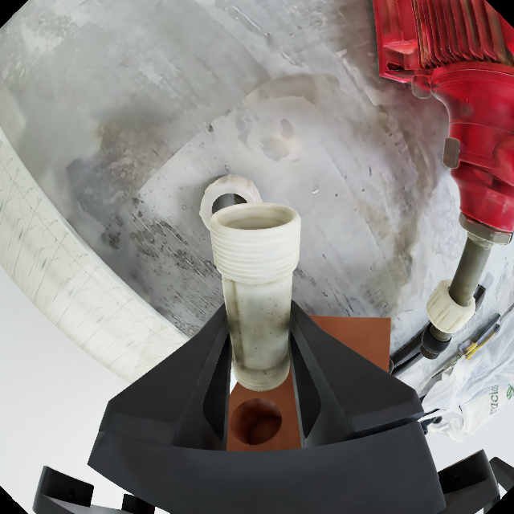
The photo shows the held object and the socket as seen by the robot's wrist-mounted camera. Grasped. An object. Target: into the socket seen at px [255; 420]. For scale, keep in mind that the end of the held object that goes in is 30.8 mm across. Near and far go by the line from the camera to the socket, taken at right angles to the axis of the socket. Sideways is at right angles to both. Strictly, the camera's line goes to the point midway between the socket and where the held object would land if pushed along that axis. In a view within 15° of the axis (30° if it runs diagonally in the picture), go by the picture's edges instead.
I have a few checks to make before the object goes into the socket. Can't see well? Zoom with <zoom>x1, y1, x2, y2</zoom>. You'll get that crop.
<zoom>90, 194, 410, 514</zoom>
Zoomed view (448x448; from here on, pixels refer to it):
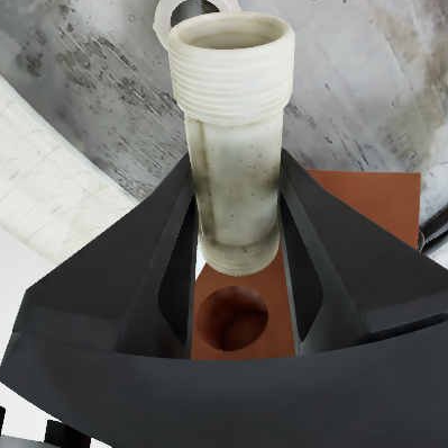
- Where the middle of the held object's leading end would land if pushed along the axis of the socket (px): (259, 281)
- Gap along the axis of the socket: 33 mm
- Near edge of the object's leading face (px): (259, 272)
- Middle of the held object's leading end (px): (239, 244)
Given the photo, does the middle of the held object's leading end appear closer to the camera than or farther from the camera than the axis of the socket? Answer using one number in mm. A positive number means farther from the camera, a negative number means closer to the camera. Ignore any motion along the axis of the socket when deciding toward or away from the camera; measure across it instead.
+8
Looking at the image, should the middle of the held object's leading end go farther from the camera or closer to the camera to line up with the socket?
Closer
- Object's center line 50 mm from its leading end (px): (235, 149)
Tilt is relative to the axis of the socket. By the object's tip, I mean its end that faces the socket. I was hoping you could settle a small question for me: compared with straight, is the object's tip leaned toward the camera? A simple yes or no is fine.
No
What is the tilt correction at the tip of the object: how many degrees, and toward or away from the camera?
8.5° toward the camera
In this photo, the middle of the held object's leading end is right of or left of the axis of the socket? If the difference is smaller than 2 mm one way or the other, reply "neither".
Right
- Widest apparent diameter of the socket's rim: 74 px
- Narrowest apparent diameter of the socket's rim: 63 px
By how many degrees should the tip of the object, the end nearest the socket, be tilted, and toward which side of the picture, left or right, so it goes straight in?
13.1° to the right
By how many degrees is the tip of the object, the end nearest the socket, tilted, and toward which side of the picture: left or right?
13.1° to the left
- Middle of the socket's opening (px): (230, 317)
